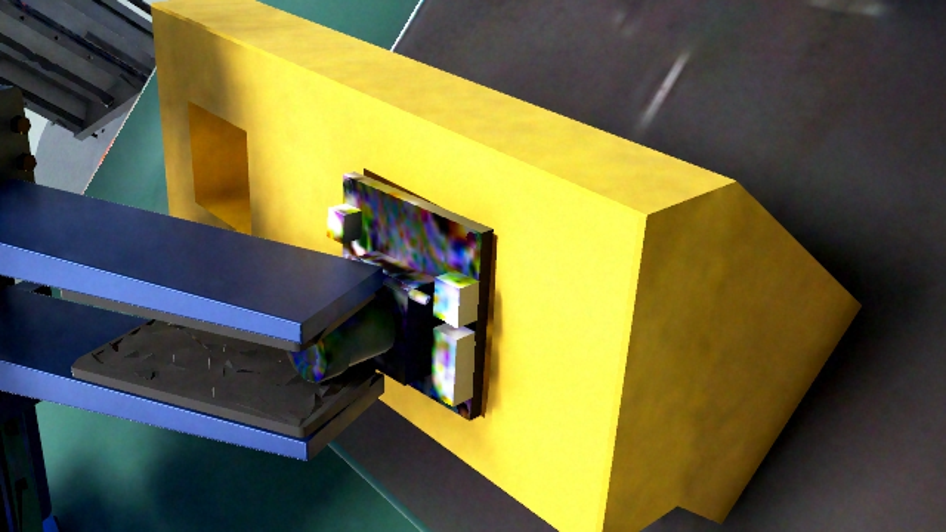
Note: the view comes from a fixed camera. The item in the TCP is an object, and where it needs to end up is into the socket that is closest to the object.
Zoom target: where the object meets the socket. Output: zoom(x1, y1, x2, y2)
zoom(280, 10, 710, 440)
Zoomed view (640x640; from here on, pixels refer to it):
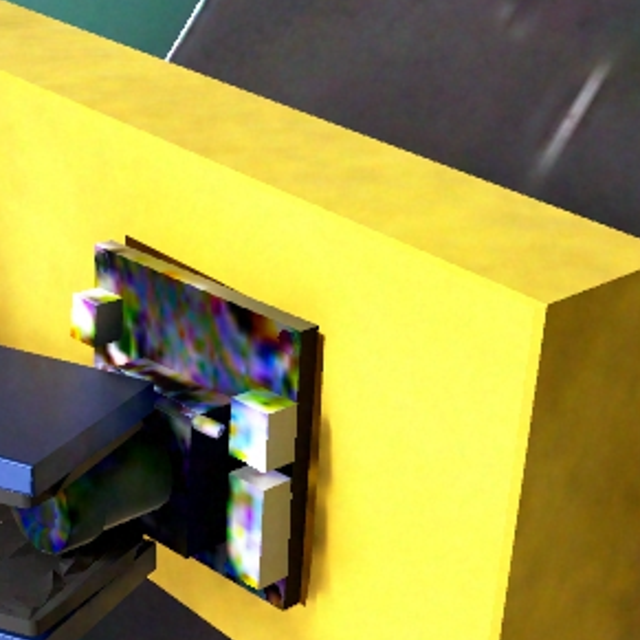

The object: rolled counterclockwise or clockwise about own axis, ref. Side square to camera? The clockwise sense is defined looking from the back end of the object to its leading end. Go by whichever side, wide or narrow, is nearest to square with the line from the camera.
clockwise

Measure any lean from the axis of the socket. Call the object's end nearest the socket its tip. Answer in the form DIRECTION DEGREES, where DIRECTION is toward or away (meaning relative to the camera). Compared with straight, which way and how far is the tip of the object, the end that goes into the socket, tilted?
away 4

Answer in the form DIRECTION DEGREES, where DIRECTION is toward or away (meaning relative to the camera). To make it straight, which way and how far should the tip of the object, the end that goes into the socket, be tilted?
toward 4

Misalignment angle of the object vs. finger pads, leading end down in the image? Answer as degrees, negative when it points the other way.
0

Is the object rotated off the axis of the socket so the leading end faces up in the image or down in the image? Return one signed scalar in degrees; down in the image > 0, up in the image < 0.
0
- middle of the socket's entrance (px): x=214, y=417
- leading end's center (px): x=203, y=417
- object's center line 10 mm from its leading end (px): x=144, y=439
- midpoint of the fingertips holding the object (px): x=93, y=519
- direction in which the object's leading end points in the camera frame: [0.70, -0.25, 0.66]
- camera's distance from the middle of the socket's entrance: 19.8 cm
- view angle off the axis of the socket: 55°
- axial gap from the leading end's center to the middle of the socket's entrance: 1.7 mm
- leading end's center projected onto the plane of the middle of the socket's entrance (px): x=214, y=413
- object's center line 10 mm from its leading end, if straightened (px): x=142, y=440
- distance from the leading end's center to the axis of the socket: 0.5 mm
